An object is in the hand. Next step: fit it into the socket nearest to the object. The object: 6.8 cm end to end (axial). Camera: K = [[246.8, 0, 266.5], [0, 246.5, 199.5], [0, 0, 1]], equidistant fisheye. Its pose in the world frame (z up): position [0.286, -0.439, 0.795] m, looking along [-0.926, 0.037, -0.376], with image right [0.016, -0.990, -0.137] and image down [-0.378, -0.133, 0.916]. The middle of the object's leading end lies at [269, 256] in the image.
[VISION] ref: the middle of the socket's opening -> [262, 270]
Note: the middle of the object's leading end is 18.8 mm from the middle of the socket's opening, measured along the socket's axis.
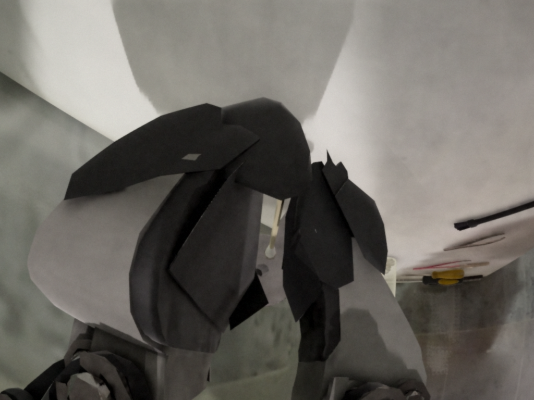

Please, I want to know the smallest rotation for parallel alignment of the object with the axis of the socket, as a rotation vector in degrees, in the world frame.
[-1, -9, -6]
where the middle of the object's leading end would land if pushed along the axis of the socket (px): [264, 261]

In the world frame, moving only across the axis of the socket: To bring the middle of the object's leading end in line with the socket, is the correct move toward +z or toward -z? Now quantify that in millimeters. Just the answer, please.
+z, 4.9 mm

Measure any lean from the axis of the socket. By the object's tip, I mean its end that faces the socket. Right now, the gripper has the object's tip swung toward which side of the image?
Right

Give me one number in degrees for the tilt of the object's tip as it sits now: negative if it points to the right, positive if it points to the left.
-5°

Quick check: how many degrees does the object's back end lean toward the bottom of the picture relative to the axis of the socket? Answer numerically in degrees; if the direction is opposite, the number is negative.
-10

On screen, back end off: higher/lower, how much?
Higher, 10°
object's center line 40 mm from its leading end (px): [277, 215]

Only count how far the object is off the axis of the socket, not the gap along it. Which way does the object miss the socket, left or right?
right

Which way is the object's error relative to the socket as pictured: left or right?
Right

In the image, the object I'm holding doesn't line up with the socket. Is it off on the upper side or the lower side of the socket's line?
upper
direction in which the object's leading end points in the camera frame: [-0.06, 0.52, 0.85]
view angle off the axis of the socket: 9°
